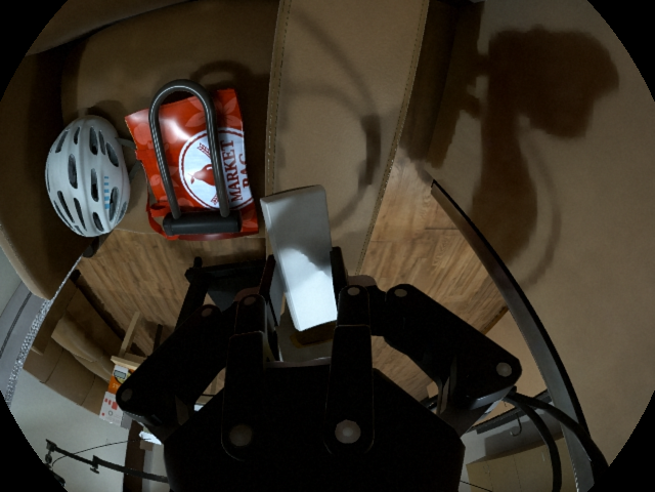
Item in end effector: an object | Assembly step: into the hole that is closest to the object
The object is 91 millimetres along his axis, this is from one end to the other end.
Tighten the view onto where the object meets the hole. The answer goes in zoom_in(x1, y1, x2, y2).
zoom_in(250, 130, 500, 380)
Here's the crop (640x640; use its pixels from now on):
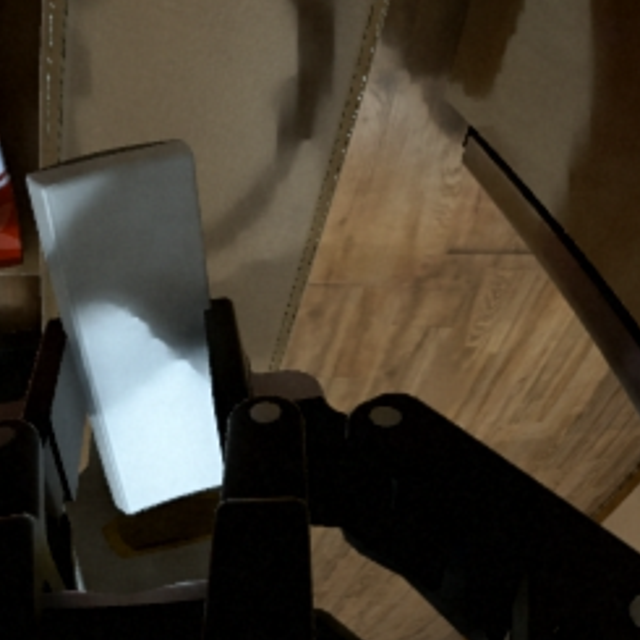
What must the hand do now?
Tilt the object's back end 15 degrees right and 6 degrees closer to the camera, pivoting on its leading end. Shift the object 2.9 mm right. Then guide it straight in.
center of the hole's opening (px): (178,520)
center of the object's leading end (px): (173,491)
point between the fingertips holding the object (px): (145,344)
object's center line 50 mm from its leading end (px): (143,338)
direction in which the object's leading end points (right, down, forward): [0.11, 0.85, 0.52]
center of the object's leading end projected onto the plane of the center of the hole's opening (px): (167,522)
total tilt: 16 degrees
